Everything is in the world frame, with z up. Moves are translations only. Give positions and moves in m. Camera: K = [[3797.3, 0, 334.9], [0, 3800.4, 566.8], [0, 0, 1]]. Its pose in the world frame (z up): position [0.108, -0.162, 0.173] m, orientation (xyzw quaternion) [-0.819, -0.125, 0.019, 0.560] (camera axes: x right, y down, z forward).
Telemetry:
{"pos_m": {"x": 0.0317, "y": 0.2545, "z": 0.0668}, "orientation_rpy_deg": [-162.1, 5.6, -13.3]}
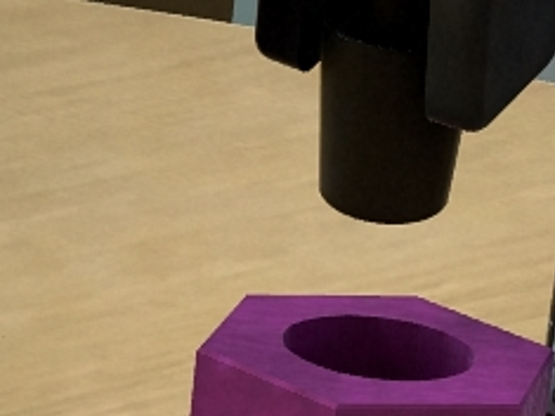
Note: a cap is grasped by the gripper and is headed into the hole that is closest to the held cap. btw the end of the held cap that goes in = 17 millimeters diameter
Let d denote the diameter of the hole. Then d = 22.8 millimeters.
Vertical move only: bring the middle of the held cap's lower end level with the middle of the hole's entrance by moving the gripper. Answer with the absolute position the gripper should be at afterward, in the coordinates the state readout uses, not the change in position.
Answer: {"x": 0.0317, "y": 0.2545, "z": 0.0481}

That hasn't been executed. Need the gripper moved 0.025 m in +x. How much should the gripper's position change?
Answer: {"x": 0.0250, "y": 0.0000, "z": 0.0000}
